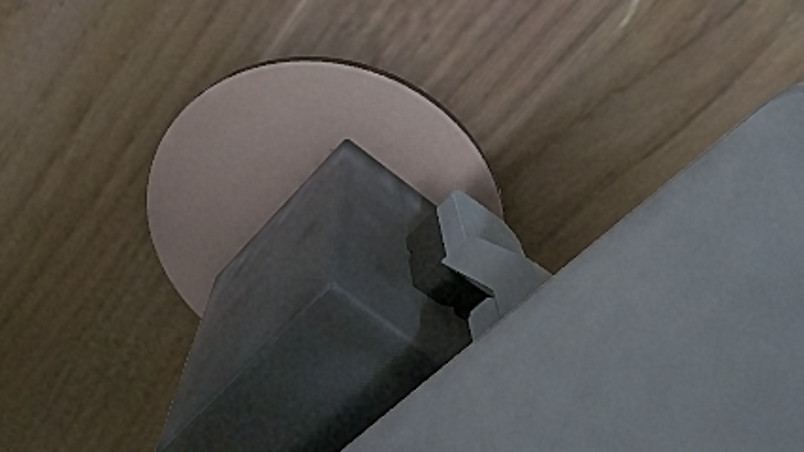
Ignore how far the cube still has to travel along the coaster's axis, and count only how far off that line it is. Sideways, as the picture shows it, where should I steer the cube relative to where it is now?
Further left
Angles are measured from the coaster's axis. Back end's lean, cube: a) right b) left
a
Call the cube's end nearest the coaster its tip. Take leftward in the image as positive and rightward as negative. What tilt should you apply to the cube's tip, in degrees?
-5°
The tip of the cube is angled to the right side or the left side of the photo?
It is angled to the left side.
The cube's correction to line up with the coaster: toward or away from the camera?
Away
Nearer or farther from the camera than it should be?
nearer
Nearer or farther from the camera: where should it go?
farther
